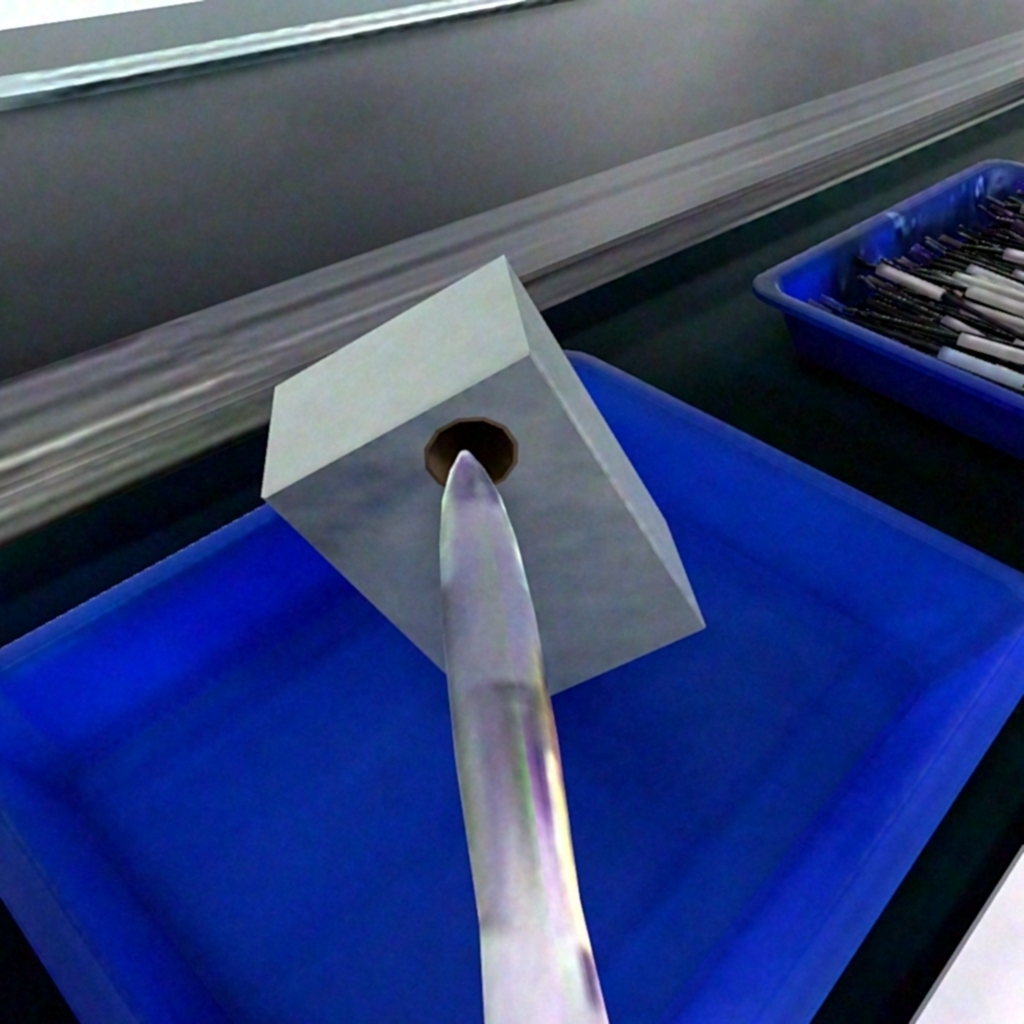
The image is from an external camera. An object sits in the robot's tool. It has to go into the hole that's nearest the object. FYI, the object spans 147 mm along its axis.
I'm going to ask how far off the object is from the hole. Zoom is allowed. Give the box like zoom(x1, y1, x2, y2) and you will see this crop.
zoom(340, 400, 620, 680)
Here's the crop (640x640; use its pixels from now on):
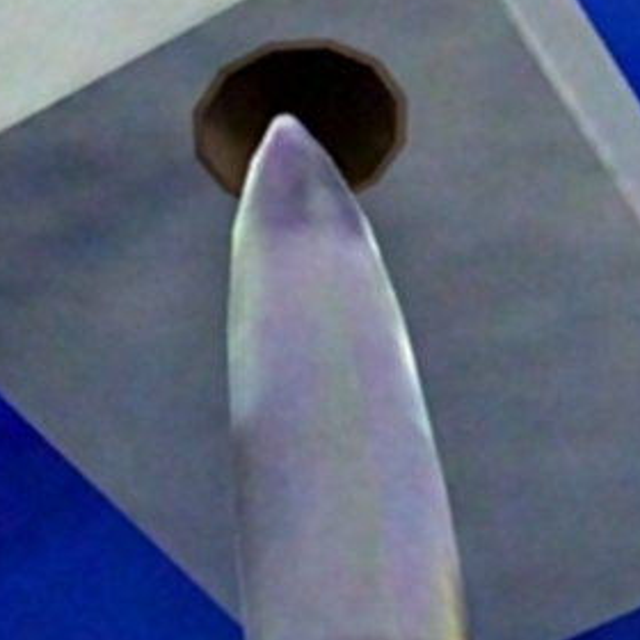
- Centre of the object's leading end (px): (284,124)
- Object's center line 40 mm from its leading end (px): (334,474)
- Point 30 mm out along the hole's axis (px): (338,376)
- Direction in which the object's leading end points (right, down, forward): [-0.12, -0.64, 0.76]
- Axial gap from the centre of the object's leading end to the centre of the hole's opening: 3.1 mm
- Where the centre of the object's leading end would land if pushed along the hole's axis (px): (281,102)

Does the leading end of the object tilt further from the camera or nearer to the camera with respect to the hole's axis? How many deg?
Further, 1°

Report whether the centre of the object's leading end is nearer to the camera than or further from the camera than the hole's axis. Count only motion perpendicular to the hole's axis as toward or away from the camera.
Nearer
